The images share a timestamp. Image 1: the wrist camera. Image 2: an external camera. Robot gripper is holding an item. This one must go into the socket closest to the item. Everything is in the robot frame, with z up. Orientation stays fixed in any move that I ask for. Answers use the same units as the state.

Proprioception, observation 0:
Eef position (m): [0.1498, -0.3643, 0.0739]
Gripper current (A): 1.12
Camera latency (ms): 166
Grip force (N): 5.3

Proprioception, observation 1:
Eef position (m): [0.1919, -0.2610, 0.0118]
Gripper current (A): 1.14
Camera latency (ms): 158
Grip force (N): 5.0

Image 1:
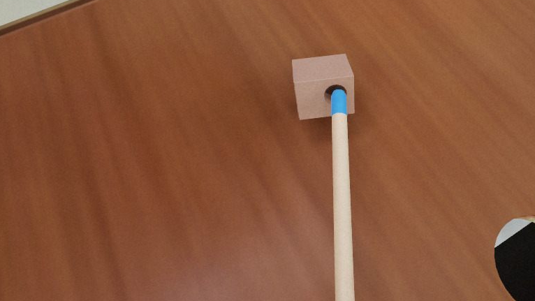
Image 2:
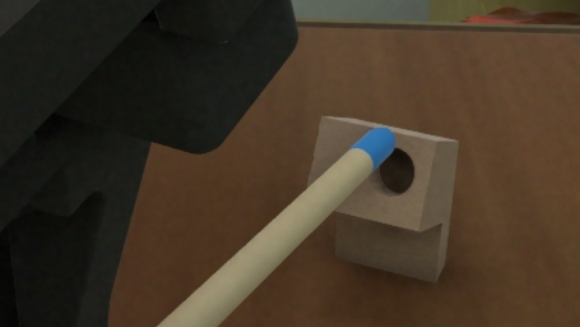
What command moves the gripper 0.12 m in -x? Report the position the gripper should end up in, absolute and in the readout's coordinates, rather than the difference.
[0.0719, -0.2610, 0.0118]

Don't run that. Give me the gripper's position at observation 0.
[0.1498, -0.3643, 0.0739]
